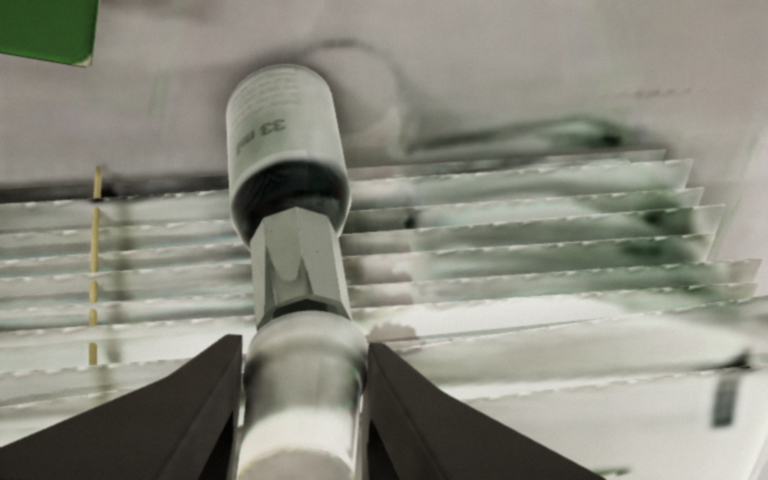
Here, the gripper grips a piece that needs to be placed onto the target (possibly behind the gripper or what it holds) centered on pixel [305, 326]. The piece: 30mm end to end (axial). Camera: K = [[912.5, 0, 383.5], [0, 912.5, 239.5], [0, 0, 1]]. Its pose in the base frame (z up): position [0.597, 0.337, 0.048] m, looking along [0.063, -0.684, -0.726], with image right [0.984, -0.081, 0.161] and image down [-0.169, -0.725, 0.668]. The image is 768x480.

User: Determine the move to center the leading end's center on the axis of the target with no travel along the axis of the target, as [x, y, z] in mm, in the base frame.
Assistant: [0.2, 2.6, 0.0]

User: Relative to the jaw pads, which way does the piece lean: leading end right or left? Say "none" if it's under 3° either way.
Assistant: none

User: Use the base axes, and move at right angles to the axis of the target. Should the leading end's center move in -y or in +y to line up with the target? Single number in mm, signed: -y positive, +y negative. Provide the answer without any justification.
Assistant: -3

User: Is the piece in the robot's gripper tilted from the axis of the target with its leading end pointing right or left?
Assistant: Right

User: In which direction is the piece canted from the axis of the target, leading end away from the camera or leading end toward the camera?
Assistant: Away

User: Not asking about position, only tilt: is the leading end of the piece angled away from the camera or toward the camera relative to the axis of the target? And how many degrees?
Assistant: Away, 6°

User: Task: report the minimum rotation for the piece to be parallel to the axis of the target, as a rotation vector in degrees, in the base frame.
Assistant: [7, 9, 0]

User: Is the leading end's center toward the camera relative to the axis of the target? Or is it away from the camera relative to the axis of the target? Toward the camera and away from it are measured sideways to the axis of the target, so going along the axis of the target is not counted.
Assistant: Away

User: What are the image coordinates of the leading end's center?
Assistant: [308, 351]

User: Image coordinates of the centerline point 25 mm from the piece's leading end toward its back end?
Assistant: [297, 461]

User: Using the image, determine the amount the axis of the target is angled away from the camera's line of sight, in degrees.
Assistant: 48°

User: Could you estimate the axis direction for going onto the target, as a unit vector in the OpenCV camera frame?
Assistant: [-0.16, -0.67, 0.73]

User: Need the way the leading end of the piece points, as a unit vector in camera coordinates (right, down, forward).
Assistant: [0.00, -0.60, 0.80]

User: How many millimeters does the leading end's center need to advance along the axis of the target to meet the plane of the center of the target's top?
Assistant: 4 mm

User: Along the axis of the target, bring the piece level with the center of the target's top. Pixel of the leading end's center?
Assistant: [306, 336]

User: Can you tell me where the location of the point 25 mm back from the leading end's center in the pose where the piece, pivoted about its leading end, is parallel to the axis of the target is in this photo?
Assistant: [323, 469]

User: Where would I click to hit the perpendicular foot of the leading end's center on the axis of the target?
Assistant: [307, 341]

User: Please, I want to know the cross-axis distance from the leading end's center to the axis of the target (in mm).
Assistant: 3 mm
